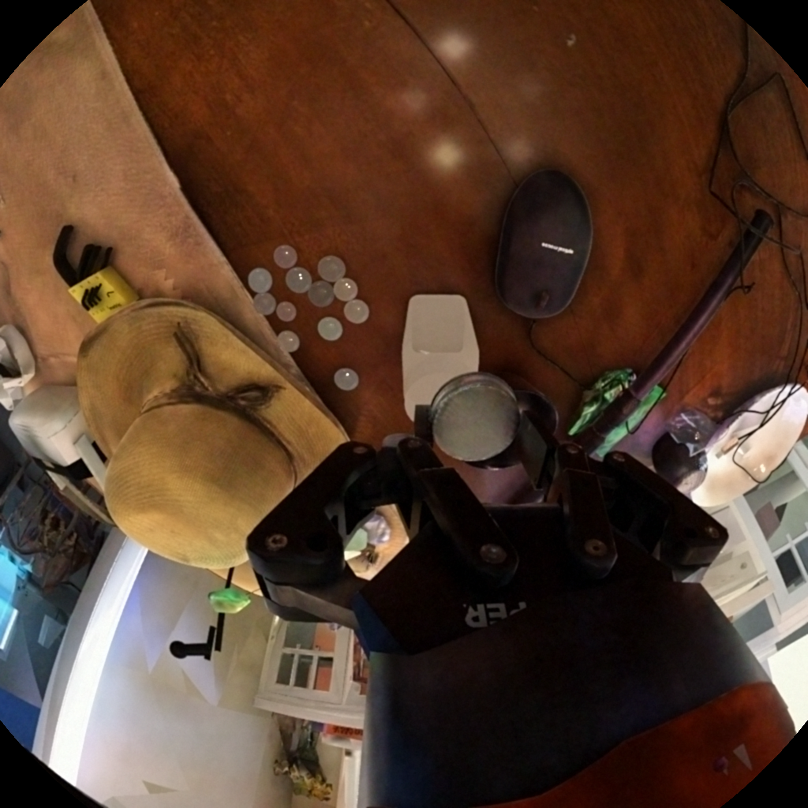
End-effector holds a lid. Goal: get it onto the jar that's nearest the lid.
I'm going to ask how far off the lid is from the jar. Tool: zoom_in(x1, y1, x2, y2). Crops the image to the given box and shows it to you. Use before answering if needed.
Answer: zoom_in(370, 290, 590, 510)
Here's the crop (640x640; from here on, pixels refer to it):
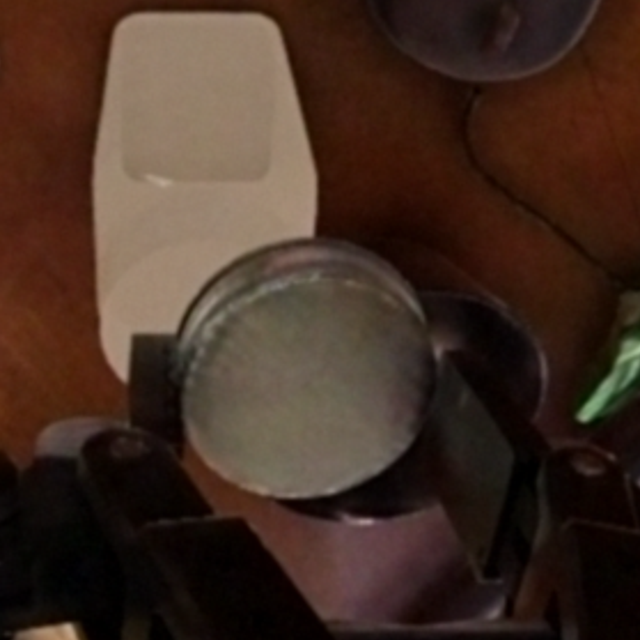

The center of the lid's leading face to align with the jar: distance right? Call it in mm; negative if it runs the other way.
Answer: -15.6

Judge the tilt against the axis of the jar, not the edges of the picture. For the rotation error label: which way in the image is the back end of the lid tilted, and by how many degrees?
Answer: Right, 3°

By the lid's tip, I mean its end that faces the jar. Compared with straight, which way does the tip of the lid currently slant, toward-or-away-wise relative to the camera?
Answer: Away from the camera

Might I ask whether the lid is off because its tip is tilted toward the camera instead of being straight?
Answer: No
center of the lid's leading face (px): (300,357)
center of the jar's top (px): (206,331)
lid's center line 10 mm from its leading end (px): (309,389)
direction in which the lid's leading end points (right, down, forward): [0.02, -0.49, 0.87]
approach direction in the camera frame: [0.05, -0.63, 0.78]
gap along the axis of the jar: 8.9 mm
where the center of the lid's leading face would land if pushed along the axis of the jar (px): (295,323)
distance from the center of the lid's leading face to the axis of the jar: 15.6 mm
